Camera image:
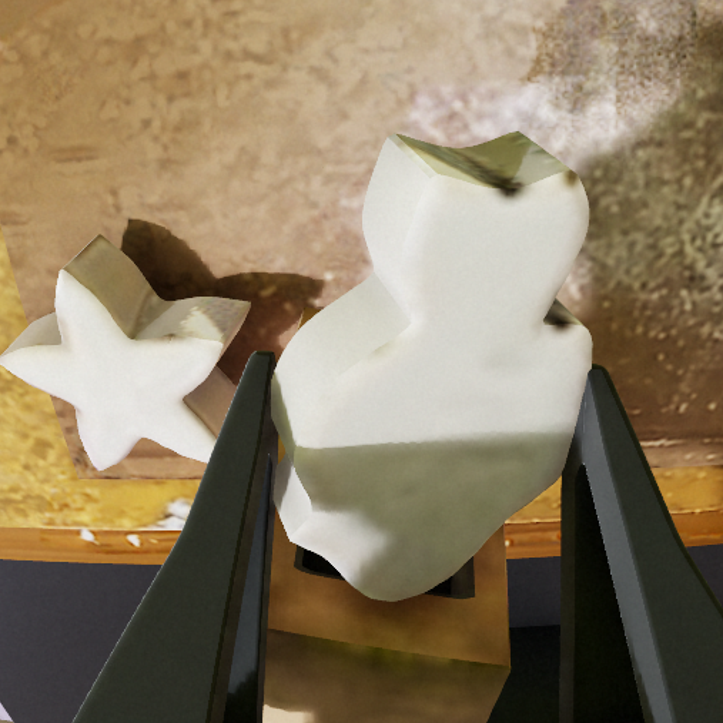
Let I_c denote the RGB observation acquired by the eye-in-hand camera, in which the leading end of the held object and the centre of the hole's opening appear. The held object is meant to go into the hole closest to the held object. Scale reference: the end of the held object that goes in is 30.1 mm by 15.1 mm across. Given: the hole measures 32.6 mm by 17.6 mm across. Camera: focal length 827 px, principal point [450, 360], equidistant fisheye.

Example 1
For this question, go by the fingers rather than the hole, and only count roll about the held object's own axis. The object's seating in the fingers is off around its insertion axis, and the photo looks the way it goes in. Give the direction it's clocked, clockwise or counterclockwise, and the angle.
counterclockwise, 20°
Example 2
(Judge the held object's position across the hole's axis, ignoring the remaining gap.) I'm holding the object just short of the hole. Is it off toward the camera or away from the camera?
It's off toward the camera.
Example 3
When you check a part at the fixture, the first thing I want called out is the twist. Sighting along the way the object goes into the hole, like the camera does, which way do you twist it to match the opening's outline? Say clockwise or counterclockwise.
clockwise
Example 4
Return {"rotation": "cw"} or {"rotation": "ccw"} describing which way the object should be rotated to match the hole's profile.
{"rotation": "cw"}
